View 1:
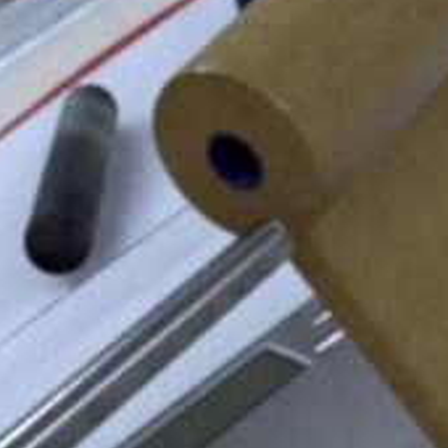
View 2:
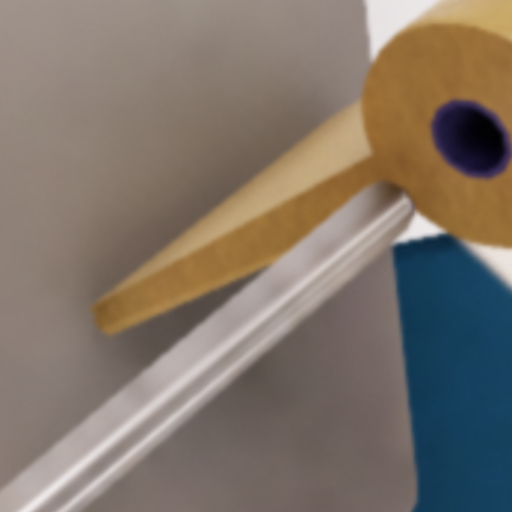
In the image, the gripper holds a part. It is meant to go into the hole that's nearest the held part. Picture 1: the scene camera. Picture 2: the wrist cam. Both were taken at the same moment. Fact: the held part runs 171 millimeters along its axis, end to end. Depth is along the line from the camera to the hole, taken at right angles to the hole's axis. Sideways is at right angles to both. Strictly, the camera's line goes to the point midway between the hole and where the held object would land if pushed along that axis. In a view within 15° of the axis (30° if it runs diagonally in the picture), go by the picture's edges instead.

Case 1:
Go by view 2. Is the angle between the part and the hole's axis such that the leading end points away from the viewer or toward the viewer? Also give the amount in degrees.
away, 6 degrees

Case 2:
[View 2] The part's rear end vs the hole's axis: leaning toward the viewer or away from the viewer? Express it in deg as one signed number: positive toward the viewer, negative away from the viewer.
6

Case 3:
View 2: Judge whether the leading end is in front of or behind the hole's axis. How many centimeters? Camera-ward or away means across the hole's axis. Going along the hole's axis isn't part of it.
behind, 0.73 cm
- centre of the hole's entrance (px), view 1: (234, 161)
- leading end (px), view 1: (278, 235)
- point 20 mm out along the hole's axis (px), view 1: (102, 298)
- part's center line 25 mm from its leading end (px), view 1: (93, 393)
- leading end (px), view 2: (393, 202)
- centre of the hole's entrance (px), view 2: (471, 139)
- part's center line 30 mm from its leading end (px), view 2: (133, 422)
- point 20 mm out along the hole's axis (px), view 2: (277, 297)
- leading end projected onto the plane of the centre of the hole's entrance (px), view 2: (412, 186)
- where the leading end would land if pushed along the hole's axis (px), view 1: (290, 221)
